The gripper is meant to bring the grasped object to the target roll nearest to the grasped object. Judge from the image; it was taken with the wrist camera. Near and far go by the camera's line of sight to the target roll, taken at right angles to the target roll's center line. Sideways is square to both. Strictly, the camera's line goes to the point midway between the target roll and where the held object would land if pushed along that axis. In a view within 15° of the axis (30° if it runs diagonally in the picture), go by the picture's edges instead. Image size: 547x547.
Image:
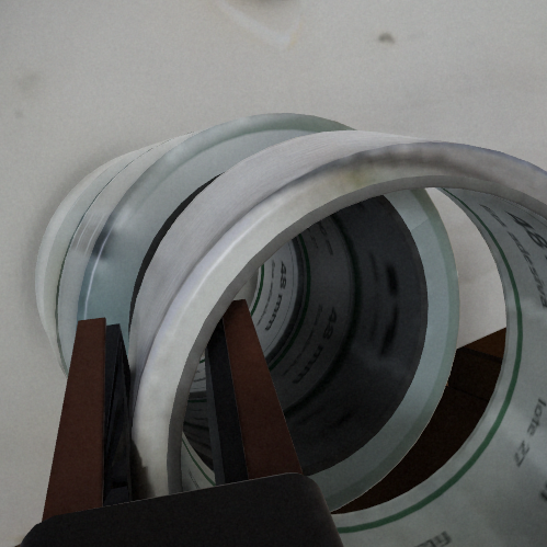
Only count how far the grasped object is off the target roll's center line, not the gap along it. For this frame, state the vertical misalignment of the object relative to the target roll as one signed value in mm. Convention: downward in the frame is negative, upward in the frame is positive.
-0.8 mm
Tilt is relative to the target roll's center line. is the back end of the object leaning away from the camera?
no
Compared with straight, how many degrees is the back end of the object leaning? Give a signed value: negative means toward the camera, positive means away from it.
-6°
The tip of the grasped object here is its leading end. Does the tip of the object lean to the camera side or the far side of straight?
It leans to the far side, by 6°.
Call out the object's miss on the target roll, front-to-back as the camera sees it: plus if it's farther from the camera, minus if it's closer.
-1.3 mm
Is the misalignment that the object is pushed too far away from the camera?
No
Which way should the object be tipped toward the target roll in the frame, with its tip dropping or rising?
dropping
